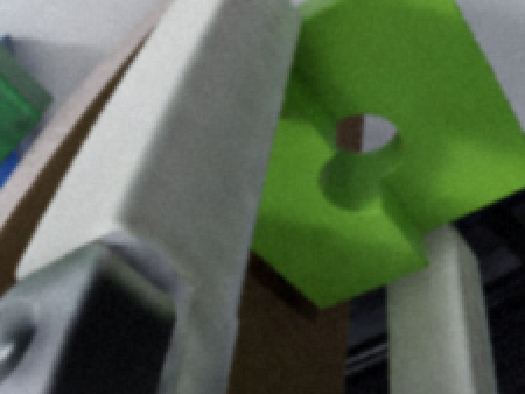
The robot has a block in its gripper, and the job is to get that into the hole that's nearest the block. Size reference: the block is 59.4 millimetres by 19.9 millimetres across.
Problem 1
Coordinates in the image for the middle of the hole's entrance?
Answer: [242, 228]

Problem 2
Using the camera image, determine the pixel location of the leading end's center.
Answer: [246, 207]

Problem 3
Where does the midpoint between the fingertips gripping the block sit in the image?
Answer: [352, 144]

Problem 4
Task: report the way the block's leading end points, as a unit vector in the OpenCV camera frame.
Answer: [-0.85, 0.44, 0.28]

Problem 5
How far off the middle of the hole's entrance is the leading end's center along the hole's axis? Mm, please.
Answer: 10.8 mm

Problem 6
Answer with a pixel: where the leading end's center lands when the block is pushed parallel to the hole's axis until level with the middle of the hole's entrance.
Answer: [214, 225]

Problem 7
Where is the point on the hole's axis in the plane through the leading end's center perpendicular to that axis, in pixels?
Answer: [274, 212]

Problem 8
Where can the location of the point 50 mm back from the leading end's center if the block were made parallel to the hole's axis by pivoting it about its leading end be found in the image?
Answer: [443, 99]

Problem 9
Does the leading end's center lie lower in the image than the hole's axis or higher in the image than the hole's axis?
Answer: Higher

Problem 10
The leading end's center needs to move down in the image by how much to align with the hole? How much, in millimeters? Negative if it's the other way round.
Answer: +3.9

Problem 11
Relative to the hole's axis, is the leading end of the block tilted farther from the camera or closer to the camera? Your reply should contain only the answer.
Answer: Closer

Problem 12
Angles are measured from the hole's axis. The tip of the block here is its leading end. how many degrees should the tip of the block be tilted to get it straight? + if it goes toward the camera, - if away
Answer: -6°

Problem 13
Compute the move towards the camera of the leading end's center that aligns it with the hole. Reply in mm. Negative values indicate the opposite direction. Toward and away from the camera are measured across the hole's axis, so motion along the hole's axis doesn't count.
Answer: -8.9

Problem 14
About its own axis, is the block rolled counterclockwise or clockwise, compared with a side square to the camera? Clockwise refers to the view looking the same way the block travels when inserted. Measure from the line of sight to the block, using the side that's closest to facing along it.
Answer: Counterclockwise

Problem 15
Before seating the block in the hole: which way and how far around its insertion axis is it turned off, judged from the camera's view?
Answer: counterclockwise 3°

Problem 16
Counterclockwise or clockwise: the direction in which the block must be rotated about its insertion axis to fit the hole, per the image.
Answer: clockwise
